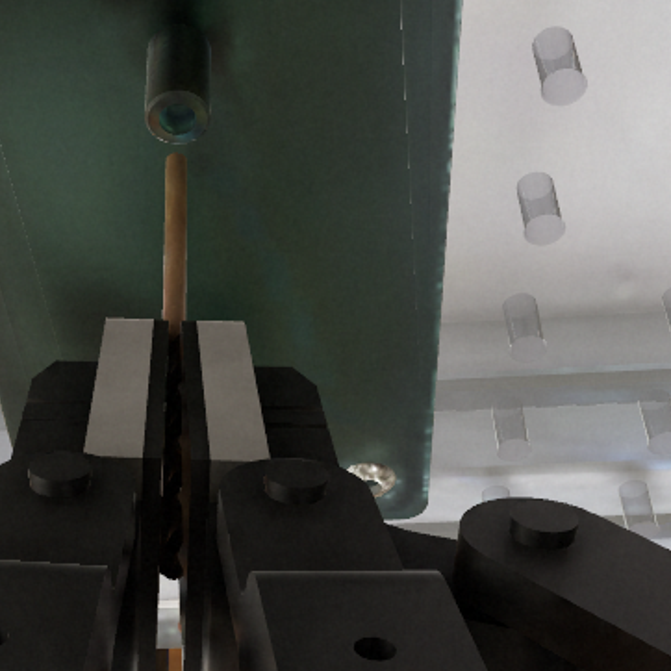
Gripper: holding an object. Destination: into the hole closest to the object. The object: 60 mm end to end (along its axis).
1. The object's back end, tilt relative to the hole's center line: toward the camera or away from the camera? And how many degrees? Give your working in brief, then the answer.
If it were straight, the object would be seen about 39° from end-on
It's seen about 40° from end-on
Its back end leans 40 - 39 = 1° away from the camera, so its leading end points toward the camera
Answer: away, 1 degree
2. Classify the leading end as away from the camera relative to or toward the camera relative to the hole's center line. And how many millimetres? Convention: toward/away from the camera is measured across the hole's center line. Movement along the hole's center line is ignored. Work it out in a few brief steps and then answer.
Leading end at (176, 159), hole at (177, 119)
Gap along the axis ≈ 5.5 mm
Pushed straight in, it lands at (177, 130)
Its miss has a component of 11.0 px away from the camera
Scale that way ≈ 6.68 px/mm
Offset = 11.0 / 6.68 = 1.6 mm
Answer: away, 1.6 mm
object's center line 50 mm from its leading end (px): (171, 493)
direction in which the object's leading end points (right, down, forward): [0.04, -0.77, 0.64]
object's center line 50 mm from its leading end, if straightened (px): (168, 489)
